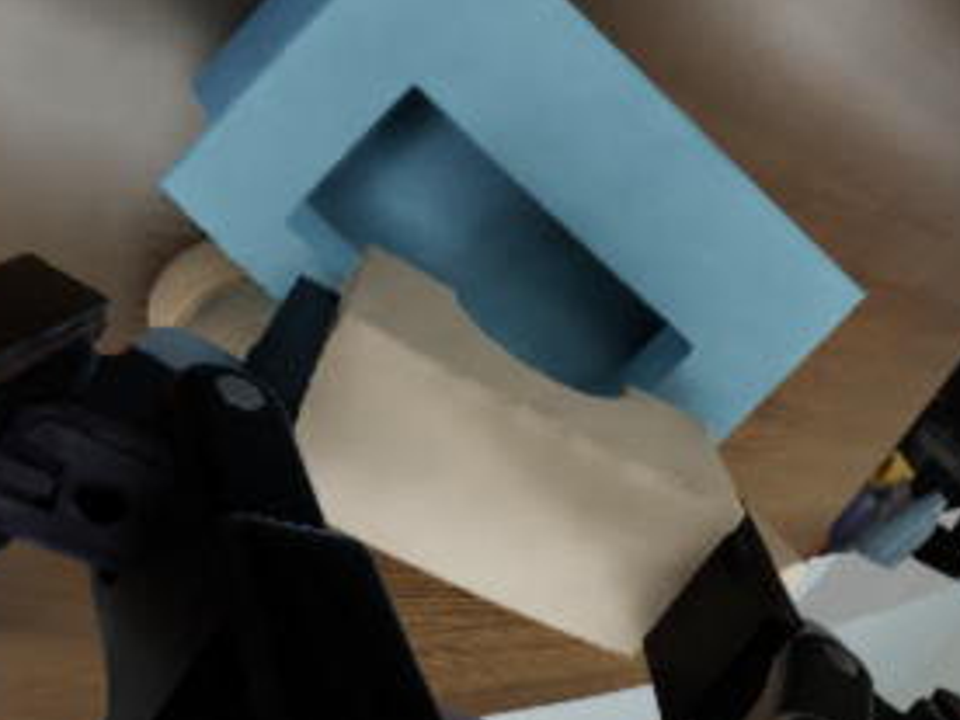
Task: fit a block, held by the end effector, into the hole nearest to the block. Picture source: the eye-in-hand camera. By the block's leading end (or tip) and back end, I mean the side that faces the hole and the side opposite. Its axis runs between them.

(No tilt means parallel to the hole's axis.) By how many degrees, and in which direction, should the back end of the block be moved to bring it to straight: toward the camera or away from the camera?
3.6°, toward the camera

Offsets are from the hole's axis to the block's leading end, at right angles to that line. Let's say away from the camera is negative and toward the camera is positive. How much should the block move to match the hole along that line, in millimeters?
+19 mm

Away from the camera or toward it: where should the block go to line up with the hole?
Toward it

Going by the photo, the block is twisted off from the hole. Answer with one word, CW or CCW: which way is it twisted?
CCW
